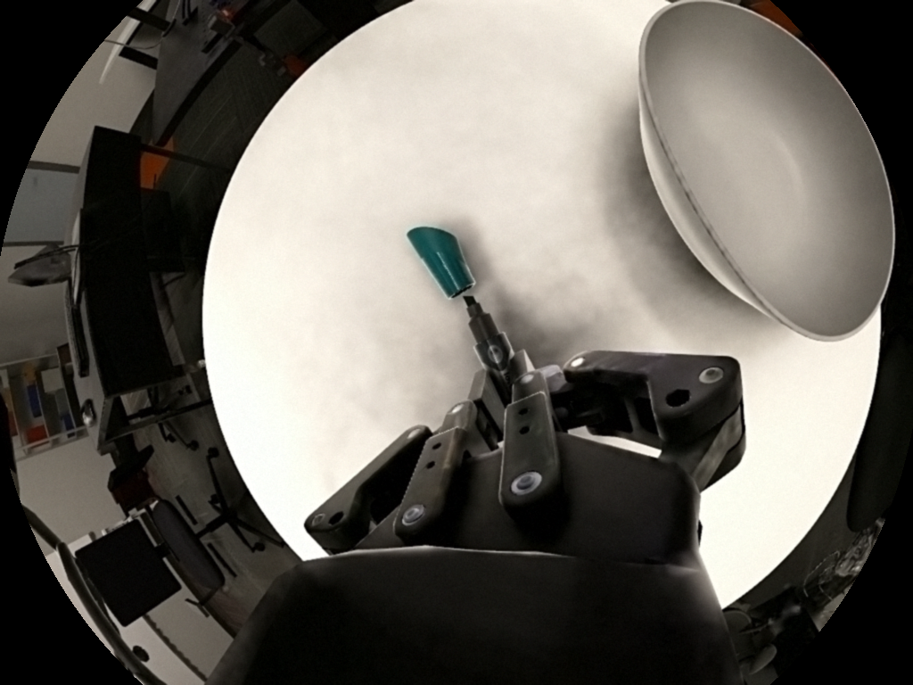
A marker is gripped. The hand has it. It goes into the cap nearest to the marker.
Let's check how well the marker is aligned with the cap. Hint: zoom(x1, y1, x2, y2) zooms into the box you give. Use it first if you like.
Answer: zoom(410, 250, 510, 350)
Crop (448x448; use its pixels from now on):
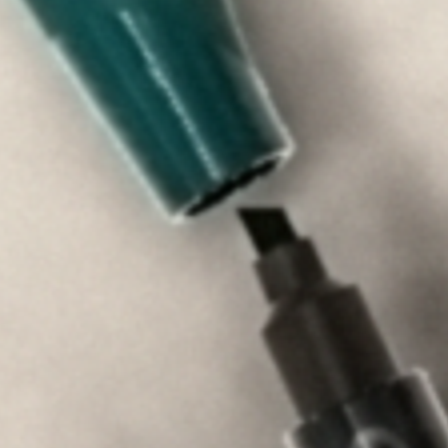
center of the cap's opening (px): [232, 186]
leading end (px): [250, 205]
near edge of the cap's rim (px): [229, 180]
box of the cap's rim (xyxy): [180, 154, 284, 217]
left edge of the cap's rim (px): [180, 217]
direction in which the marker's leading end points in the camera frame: [-0.42, -0.90, 0.08]
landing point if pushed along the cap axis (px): [234, 179]

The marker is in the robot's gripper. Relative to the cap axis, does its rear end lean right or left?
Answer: left

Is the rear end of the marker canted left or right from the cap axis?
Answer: left

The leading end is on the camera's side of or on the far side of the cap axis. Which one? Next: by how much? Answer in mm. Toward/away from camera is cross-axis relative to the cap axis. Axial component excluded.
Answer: Unclear from this view: probably between 11 mm to the camera's side and 6 mm to the far side. I'd look again from closer, or from another side.

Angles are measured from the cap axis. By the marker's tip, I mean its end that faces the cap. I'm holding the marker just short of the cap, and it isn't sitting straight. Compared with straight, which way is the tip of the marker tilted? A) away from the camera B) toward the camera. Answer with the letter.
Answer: A

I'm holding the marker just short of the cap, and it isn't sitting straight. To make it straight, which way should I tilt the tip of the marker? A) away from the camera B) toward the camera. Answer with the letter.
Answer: B
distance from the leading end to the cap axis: 5 mm
